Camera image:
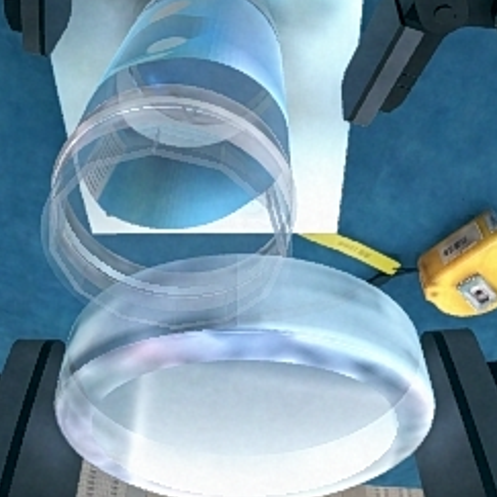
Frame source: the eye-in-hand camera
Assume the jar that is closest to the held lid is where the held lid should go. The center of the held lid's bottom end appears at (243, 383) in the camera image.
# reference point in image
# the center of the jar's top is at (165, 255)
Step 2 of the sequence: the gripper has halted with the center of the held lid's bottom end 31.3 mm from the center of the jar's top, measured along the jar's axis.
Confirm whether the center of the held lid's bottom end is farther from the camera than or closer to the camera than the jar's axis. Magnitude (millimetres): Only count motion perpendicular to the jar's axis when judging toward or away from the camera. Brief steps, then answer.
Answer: Leading end at (243, 383), jar at (165, 255)
Gap along the axis ≈ 31.3 mm
Pushed straight on, it lands at (245, 246)
Its miss has a component of 16.6 px closer to the camera
Scale that way ≈ 3.64 px/mm
Offset = 16.6 / 3.64 = 4.6 mm
Final answer: Closer, 4.6 mm
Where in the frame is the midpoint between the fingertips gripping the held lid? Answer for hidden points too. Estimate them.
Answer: (243, 389)
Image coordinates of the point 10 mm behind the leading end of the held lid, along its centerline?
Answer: (244, 439)
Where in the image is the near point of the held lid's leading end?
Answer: (272, 255)
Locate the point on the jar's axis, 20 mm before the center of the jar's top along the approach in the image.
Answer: (151, 334)
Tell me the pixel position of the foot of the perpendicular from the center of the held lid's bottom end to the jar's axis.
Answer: (143, 388)
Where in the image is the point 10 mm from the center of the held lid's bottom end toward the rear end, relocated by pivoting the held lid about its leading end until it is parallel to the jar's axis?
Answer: (243, 440)
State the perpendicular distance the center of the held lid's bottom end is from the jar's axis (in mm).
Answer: 16.5 mm
